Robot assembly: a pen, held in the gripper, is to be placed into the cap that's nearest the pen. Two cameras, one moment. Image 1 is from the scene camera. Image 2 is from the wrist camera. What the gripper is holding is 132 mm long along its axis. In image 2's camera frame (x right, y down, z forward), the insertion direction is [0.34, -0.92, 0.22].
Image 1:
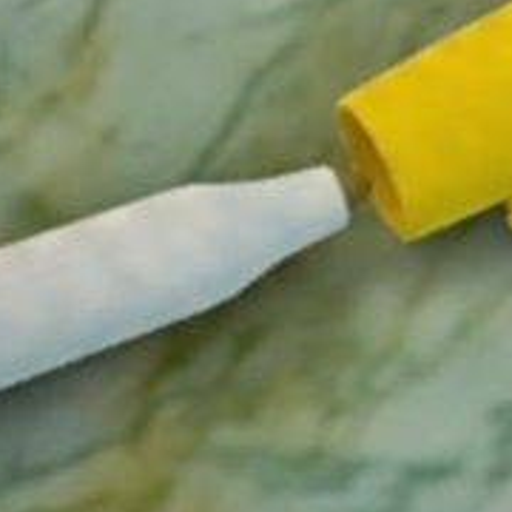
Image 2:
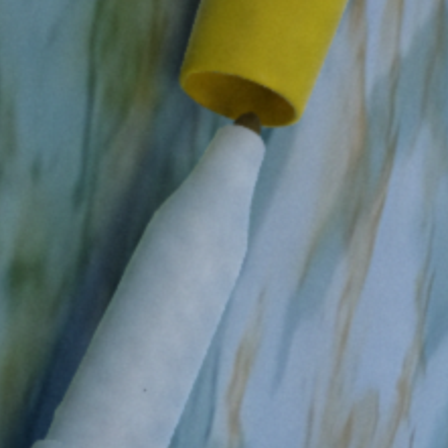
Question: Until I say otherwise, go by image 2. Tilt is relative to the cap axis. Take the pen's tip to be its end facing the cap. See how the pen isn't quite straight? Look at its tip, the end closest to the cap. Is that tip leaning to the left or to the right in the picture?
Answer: Right
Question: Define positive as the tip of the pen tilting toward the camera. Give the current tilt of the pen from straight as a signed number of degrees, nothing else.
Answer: -6.6
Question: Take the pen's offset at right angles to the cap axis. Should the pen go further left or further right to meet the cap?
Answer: left
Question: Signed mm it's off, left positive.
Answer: -1 mm
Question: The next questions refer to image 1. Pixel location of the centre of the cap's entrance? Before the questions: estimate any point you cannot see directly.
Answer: [372, 172]
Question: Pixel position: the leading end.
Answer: [372, 182]
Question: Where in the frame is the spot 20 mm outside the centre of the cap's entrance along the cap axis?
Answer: [109, 306]
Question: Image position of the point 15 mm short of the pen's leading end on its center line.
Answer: [161, 259]
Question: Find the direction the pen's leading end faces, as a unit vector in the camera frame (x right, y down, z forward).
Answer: [0.94, -0.34, 0.01]
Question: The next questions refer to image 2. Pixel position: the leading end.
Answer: [253, 113]
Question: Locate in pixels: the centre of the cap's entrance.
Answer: [239, 99]
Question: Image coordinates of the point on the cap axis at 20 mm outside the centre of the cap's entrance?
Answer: [161, 324]
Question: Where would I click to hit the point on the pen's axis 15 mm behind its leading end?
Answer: [183, 269]
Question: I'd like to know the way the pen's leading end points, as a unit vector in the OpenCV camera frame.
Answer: [0.41, -0.85, 0.32]
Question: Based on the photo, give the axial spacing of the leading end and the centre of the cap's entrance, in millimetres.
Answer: 1
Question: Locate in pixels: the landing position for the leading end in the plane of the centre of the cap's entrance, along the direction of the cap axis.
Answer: [255, 107]
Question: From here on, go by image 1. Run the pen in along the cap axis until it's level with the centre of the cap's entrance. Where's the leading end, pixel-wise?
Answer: [380, 178]
